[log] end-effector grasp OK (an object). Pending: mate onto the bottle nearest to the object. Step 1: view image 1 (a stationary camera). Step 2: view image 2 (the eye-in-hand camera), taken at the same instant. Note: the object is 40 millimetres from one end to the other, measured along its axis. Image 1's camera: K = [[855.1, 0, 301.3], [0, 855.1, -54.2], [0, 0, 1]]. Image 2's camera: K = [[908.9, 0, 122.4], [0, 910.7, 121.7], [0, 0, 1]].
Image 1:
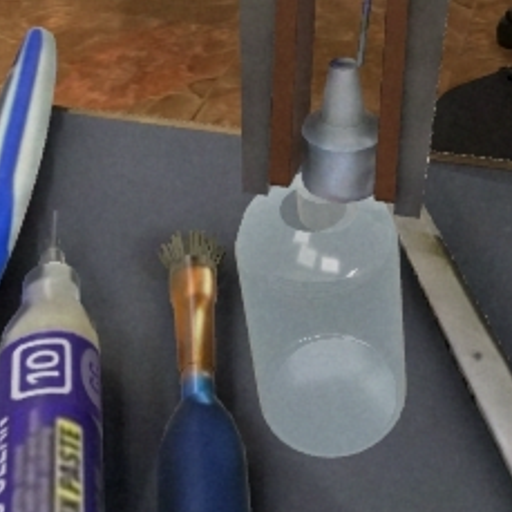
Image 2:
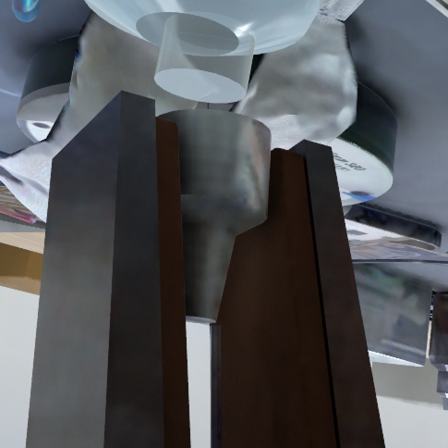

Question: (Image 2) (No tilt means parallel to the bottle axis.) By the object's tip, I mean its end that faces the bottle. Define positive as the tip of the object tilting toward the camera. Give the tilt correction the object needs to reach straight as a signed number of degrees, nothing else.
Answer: 4
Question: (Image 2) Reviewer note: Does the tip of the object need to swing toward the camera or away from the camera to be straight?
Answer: The tip needs to swing 4° toward the camera.
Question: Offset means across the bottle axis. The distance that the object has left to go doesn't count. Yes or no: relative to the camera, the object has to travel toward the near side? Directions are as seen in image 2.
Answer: Yes
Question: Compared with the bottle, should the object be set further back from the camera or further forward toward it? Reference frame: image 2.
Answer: Further forward
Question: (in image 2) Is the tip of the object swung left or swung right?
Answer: It's swung left.
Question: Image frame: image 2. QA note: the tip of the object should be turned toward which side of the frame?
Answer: Right
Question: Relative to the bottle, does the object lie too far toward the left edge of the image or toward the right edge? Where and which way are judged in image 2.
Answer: It lies too far toward the right edge.
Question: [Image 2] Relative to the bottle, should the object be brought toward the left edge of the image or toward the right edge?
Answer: It should be brought toward the left edge.
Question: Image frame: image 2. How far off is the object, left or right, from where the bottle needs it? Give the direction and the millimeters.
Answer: 1.8 mm right
